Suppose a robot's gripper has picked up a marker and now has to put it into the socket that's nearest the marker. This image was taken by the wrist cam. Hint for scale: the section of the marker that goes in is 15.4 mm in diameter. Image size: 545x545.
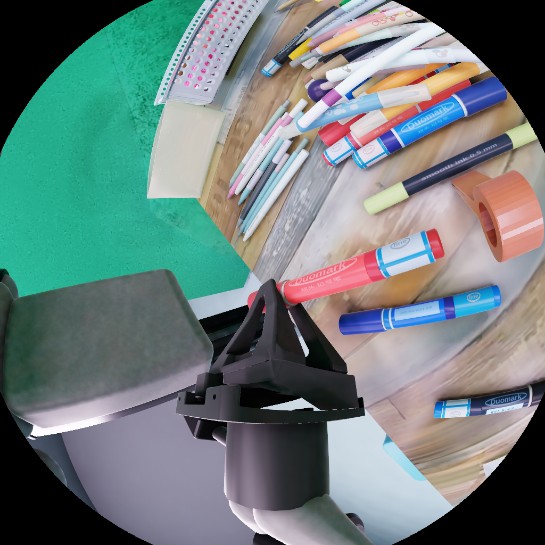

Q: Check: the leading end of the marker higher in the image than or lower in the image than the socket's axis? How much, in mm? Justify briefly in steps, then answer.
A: Leading end at [441, 241], socket at [488, 224]
Gap along the axis ≈ 25.1 mm
Pushed straight in, it lands at [486, 223]
Its miss has a component of 1.2 px toward the top of the picture
Scale that way ≈ 2.36 px/mm
Offset = 1.2 / 2.36 = 0.5 mm
Final answer: Higher, 0.5 mm

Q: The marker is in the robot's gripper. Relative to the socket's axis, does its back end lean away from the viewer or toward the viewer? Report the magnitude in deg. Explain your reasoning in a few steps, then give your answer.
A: If it were straight, the marker would be seen about 90° from end-on
It's seen about 90° from end-on
Its back end leans 90 - 90 = 0°
Final answer: 0 deg

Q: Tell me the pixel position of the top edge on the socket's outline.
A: [479, 201]

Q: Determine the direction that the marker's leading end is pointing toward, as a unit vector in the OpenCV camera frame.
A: [0.62, -0.28, -0.73]

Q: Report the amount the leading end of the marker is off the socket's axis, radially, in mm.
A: 3.7 mm
